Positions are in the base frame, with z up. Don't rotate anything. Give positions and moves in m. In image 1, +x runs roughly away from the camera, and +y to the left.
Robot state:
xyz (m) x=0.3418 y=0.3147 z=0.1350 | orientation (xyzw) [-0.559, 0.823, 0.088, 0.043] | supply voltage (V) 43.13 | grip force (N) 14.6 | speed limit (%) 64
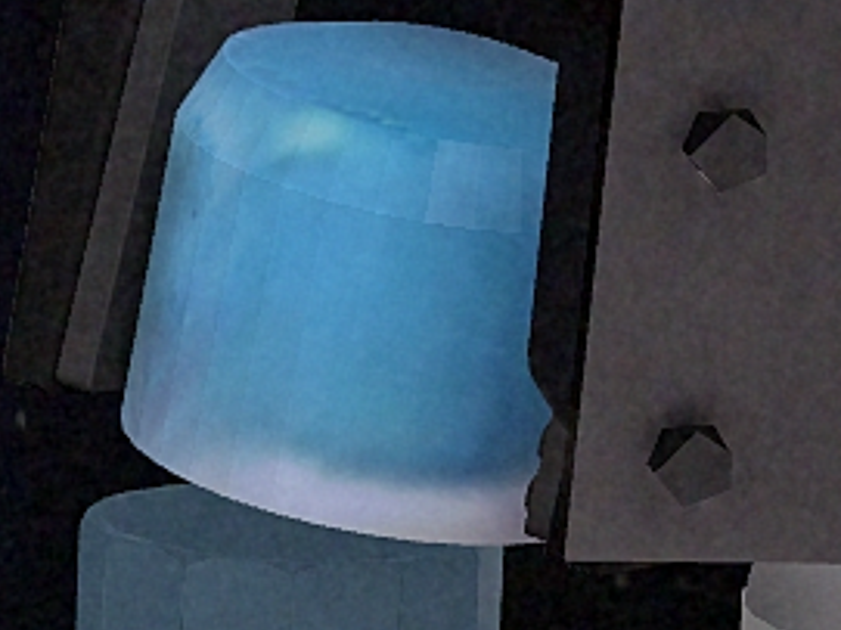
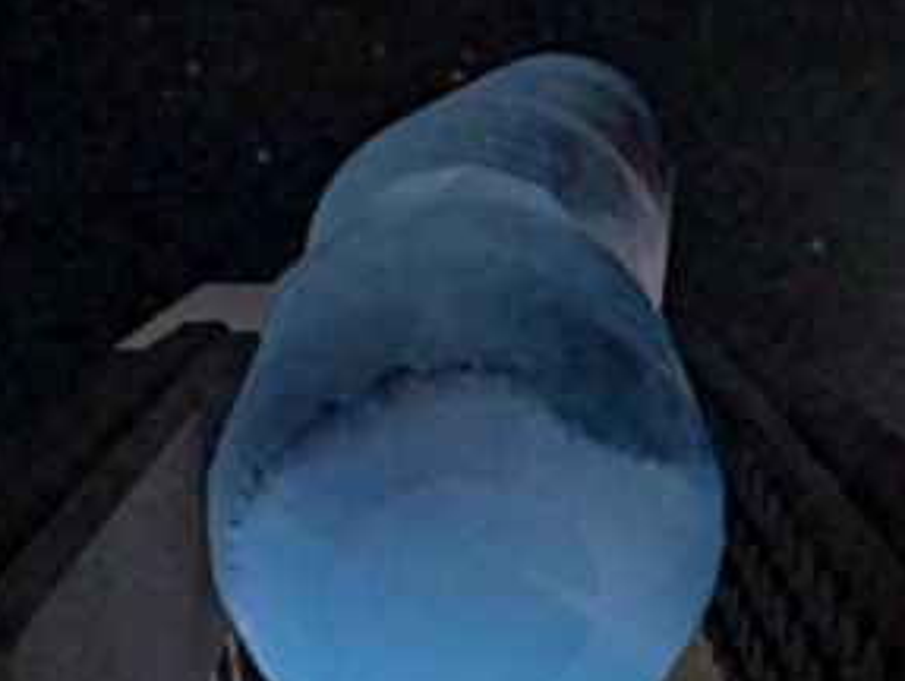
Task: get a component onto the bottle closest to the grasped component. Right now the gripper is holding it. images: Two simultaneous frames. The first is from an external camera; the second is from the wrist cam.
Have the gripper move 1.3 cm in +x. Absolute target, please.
x=0.3548 y=0.3147 z=0.1350

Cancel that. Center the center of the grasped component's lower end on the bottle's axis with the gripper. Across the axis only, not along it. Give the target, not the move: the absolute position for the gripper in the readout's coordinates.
x=0.3443 y=0.3205 z=0.1350
